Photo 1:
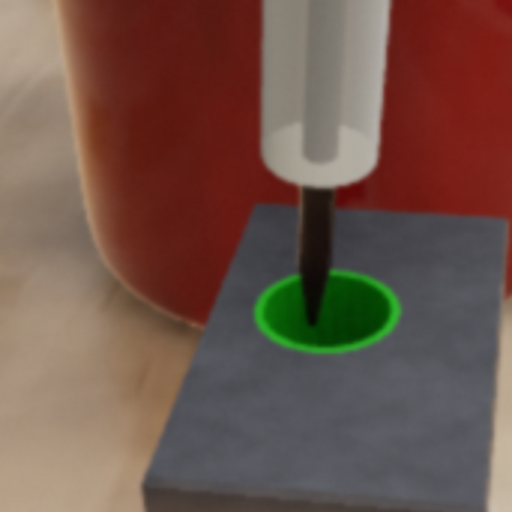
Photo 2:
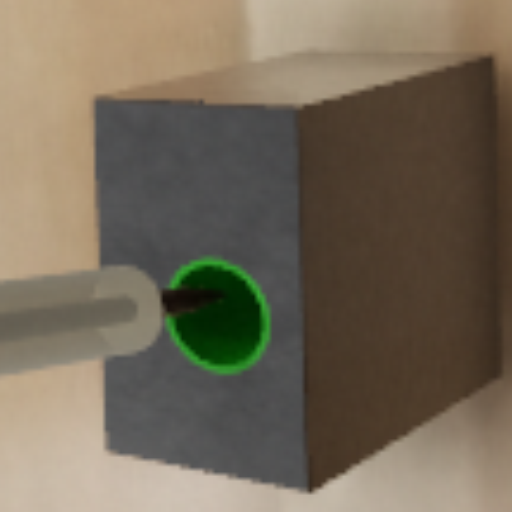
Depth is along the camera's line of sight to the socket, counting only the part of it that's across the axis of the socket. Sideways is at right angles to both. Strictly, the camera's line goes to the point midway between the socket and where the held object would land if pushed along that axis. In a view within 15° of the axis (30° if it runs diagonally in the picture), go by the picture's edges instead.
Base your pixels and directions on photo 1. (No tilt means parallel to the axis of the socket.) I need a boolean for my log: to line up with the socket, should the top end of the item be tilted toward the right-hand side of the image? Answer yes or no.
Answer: no
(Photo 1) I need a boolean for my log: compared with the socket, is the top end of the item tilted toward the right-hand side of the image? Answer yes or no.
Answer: yes
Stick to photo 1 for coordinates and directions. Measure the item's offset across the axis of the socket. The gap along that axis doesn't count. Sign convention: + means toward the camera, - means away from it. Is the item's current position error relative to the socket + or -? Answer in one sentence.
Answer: The error is +.
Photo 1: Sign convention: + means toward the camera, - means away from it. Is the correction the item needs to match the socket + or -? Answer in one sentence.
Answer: The correction is -.
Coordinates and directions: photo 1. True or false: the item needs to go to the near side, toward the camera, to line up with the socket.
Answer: False
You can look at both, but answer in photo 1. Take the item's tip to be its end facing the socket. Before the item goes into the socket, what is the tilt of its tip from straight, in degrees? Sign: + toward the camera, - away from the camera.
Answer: -7°
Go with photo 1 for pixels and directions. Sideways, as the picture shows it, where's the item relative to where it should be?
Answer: Too far left
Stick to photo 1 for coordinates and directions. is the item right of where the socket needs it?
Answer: no
